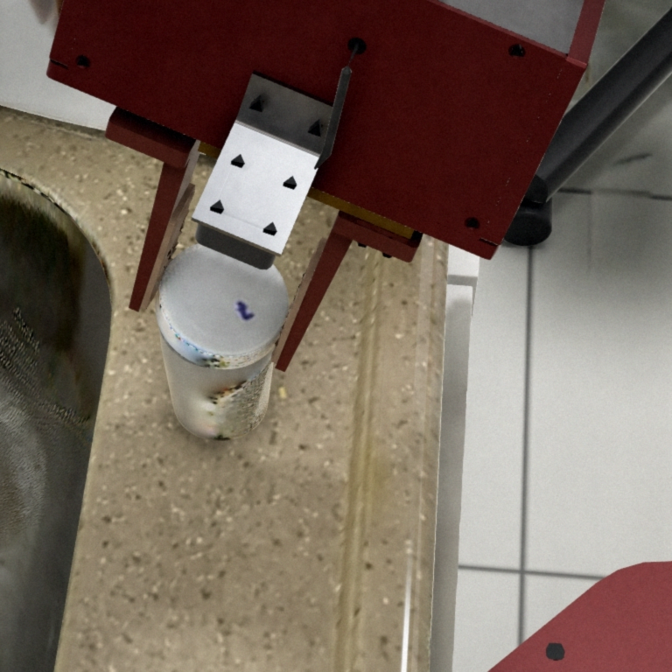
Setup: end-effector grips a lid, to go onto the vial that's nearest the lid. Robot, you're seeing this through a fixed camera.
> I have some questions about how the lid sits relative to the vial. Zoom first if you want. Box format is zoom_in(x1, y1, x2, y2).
zoom_in(50, 180, 280, 410)
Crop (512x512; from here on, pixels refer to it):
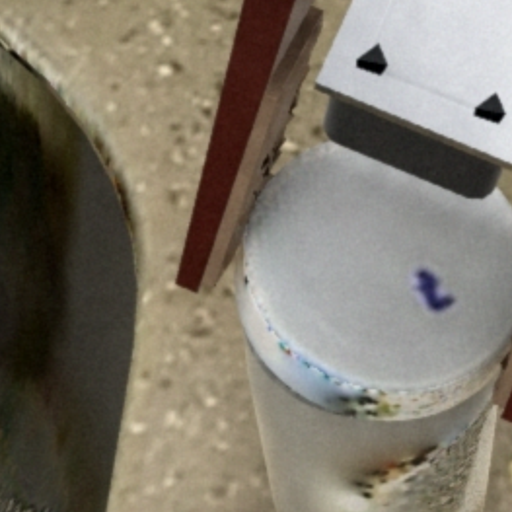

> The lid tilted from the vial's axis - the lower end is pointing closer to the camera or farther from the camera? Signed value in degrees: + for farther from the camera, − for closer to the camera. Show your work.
Lower end at (378, 290)
10 mm back along its center line: (388, 259)
If it were straight, that would be at (377, 250)
The difference has a component of 8.1 px closer to the camera
At about 5.63 px/mm, that's 8.1 / 5.63 = 1.4 mm
Its rear end leans asin(1.4 / 10) = 8° that way, so its lower end points farther from the camera
Final answer: 8

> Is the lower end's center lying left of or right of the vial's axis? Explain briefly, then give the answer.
Lower end at (378, 290), vial at (373, 307)
Gap along the axis ≈ 5.4 mm
Pushed straight on, it lands at (379, 311)
Its miss has a component of 5.6 px right
Scale that way ≈ 6.76 px/mm
Offset = 5.6 / 6.76 = 0.8 mm
Final answer: right

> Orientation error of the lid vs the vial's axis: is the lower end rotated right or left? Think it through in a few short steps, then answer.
Lower end at (378, 290)
10 mm back along its center line: (388, 259)
If it were straight, that would be at (377, 250)
The difference has a component of 11.2 px right
At about 6.9 px/mm, that's 11.2 / 6.9 = 1.6 mm
Its rear end leans asin(1.6 / 10) = 9° that way, so its lower end points left
Final answer: left

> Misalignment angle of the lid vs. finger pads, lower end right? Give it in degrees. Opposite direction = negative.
0

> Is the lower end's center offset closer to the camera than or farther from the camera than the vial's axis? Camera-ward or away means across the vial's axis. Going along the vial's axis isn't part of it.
closer

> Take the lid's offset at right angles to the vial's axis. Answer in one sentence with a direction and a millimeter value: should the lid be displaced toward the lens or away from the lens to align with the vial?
It should be displaced 0.7 mm away from the lens.

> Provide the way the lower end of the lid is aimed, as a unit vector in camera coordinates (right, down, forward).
[-0.20, 0.43, 0.88]

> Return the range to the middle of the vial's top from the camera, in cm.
65.3 cm

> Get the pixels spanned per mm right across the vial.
6.8
